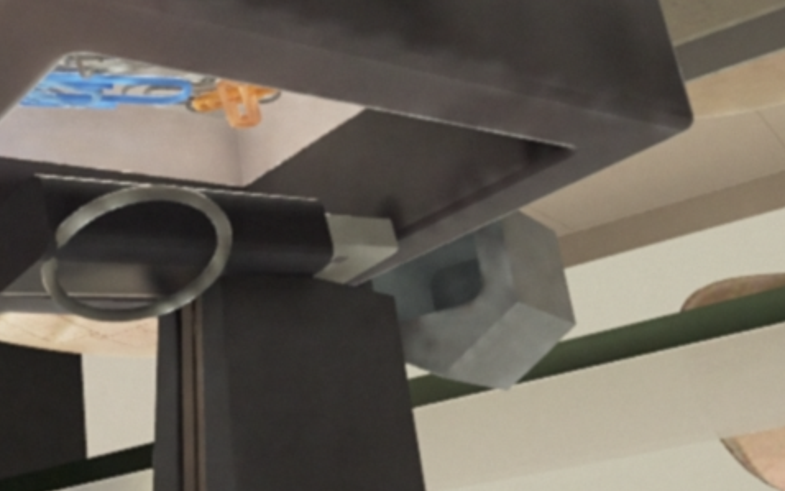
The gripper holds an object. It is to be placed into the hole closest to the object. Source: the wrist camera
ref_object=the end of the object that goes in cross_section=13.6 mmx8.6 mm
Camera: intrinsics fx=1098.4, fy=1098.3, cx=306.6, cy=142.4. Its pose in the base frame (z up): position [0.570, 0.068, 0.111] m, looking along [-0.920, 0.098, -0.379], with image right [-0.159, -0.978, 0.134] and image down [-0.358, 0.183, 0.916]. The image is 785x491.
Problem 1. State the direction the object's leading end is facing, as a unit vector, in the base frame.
[-0.74, -0.67, -0.05]
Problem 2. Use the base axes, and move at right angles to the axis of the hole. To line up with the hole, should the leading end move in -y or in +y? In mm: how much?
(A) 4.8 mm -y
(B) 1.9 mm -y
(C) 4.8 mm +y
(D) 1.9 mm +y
D
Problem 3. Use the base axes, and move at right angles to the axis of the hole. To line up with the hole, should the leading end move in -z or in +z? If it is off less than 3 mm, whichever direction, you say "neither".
neither
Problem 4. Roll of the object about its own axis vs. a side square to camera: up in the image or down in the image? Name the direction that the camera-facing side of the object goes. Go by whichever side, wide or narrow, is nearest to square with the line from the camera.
Up
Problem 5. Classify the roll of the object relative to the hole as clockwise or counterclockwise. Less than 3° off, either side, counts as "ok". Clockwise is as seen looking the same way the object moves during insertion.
Counterclockwise
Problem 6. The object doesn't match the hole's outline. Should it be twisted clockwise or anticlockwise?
clockwise
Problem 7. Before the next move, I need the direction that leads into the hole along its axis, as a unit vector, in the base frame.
[-0.92, -0.38, 0.00]
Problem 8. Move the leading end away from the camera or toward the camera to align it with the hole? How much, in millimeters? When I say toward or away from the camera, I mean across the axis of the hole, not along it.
Away, 2.7 mm
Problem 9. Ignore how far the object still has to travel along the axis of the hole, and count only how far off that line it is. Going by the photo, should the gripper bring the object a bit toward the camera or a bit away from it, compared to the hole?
A bit away from the camera, 2.7 mm.
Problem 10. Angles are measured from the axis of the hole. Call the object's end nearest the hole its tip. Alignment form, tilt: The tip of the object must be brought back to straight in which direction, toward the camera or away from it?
The tip must be brought back 15° away from the camera.
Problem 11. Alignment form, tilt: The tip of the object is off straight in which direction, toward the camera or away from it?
The tip is off straight by 15° toward the camera.
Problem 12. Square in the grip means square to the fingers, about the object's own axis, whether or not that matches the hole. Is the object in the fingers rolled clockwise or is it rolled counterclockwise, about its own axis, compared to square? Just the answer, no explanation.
Counterclockwise
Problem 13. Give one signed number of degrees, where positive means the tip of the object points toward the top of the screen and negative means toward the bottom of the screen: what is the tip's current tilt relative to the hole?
13
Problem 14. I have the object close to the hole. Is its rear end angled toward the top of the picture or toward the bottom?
Bottom
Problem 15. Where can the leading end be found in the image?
(363, 252)
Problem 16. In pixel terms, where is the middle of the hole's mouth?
(424, 272)
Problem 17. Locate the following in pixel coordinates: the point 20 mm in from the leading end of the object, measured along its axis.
(235, 246)
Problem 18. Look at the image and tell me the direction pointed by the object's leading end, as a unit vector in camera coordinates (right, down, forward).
[0.76, 0.10, 0.64]
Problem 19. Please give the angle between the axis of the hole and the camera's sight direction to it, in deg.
27°
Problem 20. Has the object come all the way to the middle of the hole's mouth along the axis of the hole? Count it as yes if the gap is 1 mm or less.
No
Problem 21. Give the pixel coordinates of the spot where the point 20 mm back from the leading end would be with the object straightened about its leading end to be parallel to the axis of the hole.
(276, 220)
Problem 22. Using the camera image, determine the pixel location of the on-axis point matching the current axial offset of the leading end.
(347, 243)
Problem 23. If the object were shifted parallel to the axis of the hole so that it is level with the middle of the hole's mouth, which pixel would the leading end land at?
(439, 280)
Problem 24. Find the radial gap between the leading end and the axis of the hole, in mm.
2.7 mm
